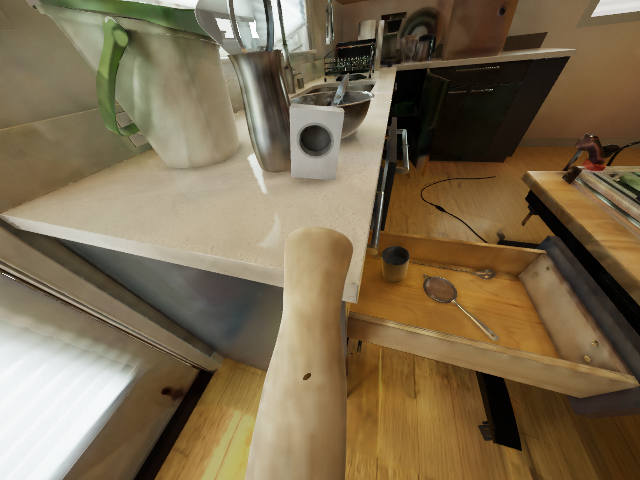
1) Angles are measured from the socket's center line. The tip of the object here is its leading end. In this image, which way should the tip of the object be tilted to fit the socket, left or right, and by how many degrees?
Left, 4 degrees
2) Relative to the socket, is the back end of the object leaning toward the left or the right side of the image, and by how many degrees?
Toward the left side, 4 degrees
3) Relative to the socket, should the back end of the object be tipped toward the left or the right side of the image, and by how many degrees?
Toward the right side, 4 degrees
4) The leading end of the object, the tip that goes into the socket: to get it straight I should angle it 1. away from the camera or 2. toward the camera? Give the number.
1
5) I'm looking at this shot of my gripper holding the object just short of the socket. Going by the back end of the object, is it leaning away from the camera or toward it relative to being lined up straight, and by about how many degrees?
Away from the camera, 16°
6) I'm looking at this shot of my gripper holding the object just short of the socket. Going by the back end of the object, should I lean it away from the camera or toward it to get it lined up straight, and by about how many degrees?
Toward the camera, 16°
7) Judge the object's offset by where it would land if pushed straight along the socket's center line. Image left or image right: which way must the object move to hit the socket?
Image left
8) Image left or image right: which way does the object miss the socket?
Image right
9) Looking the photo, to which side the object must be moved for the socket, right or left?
Left
